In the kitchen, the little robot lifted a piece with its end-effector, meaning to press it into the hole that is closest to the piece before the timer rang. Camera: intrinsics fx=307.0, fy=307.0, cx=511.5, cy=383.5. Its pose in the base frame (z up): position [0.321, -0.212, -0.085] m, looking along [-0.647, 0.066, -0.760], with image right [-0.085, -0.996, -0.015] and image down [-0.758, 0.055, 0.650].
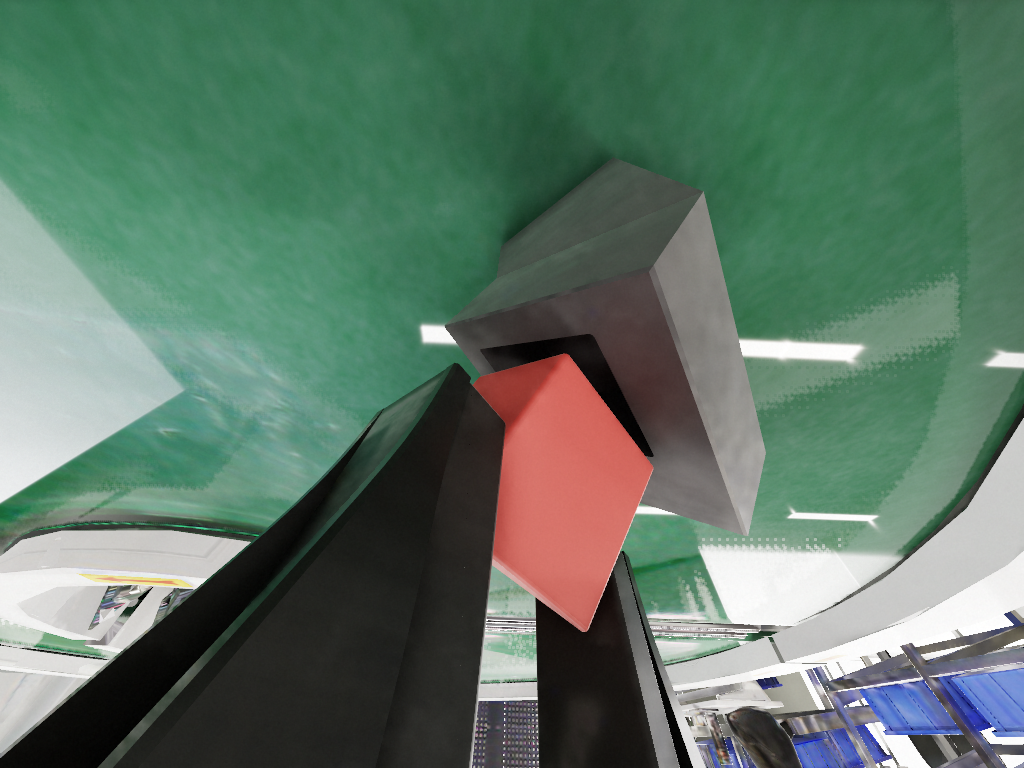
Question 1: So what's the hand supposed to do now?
Roll the piece 9.1° clockwise, as seen from its rear end. Shift the piece 2 mm to the left and 2 mm toward the viewer. Then slide it straight in.
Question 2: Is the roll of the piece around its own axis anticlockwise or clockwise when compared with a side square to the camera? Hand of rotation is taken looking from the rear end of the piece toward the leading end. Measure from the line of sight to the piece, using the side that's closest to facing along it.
clockwise
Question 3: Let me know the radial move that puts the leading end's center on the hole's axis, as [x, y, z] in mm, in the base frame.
[2.2, 1.1, -0.3]
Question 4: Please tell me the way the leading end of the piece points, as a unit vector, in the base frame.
[0.18, -0.55, -0.81]
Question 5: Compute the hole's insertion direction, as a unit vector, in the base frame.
[0.17, -0.56, -0.81]
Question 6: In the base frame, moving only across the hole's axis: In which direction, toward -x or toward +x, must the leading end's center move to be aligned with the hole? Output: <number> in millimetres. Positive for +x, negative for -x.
2
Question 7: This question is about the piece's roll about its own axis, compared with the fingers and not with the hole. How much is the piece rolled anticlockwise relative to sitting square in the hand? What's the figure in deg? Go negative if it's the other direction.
5.2
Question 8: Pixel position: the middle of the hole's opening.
(560, 399)
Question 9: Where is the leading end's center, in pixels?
(557, 416)
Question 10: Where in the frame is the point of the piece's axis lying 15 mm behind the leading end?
(526, 464)
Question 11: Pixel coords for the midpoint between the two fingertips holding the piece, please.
(524, 497)
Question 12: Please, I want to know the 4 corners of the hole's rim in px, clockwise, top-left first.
(478, 349), (592, 333), (655, 457), (542, 436)
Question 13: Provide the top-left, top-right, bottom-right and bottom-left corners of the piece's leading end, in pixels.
(479, 375), (568, 350), (656, 467), (551, 455)
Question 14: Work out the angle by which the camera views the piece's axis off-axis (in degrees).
62.1
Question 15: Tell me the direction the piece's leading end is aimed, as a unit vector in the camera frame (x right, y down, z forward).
[0.55, -0.69, 0.47]
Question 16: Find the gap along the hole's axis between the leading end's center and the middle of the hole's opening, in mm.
4
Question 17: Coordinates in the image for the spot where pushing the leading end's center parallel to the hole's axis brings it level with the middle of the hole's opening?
(564, 406)
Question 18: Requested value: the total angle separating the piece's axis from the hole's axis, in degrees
0.6
